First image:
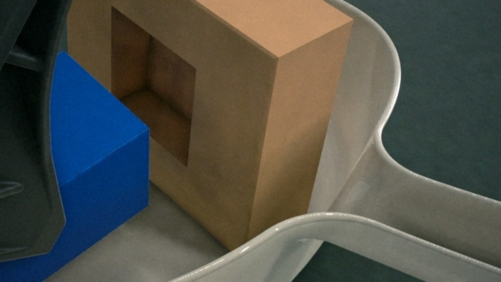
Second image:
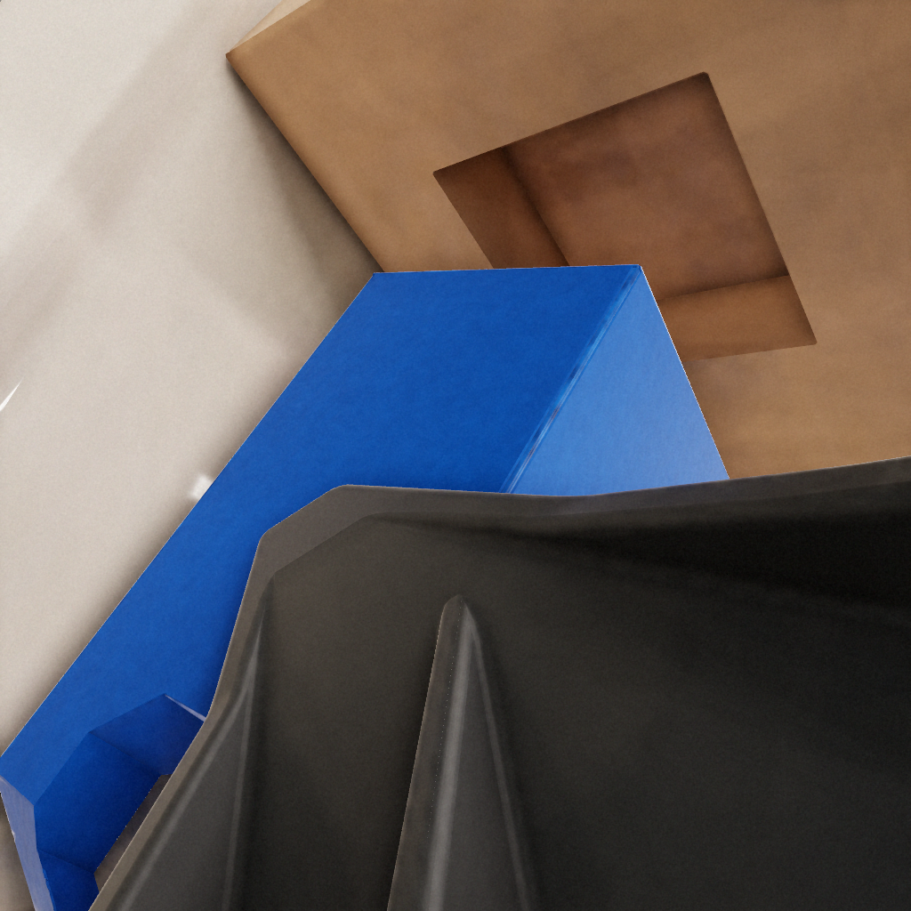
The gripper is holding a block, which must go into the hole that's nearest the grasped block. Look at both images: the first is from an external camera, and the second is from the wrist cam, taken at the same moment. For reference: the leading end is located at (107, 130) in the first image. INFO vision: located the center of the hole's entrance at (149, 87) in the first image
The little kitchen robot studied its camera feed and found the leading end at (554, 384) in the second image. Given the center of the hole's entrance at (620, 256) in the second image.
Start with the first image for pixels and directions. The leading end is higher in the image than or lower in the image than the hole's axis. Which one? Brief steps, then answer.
Leading end at (107, 130), hole at (149, 87)
Gap along the axis ≈ 22.2 mm
Pushed straight in, it lands at (157, 105)
Its miss has a component of 19.3 px toward the bottom of the picture
Scale that way ≈ 2.8 px/mm
Offset = 19.3 / 2.8 = 6.9 mm
Answer: lower
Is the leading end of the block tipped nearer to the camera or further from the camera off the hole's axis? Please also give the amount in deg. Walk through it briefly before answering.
If it were straight, the block would be seen about 63° from end-on
It's seen about 68° from end-on
Its tail end leans 68 - 63 = 5° further from the camera, so its leading end points nearer to the camera
Answer: nearer, 5 degrees
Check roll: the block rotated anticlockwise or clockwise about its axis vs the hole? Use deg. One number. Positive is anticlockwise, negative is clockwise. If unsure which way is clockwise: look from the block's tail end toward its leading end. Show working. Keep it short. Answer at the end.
Across its leading end, its midline runs from (67, 93) to (149, 169)
Matched to the hole, that would run from (68, 97) to (149, 165)
So it's rolled about 6° clockwise
Answer: -6
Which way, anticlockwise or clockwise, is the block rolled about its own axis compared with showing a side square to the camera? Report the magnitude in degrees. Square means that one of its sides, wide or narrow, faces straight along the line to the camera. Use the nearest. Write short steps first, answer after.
Across its leading end, its midline runs from (67, 93) to (149, 169)
Square to the camera, that would run from (71, 75) to (142, 183)
So it's rolled about 33° anticlockwise
Answer: anticlockwise, 33 degrees
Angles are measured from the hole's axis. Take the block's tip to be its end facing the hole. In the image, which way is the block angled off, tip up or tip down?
Tip up
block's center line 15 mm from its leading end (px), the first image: (72, 152)
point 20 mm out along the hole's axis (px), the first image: (104, 109)
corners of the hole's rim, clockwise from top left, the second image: (431, 172), (706, 70), (818, 344), (564, 377)
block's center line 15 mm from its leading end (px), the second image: (507, 464)
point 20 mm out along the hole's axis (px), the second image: (576, 347)
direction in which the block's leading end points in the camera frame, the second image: [0.49, -0.77, 0.42]
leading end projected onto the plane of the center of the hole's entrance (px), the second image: (602, 285)
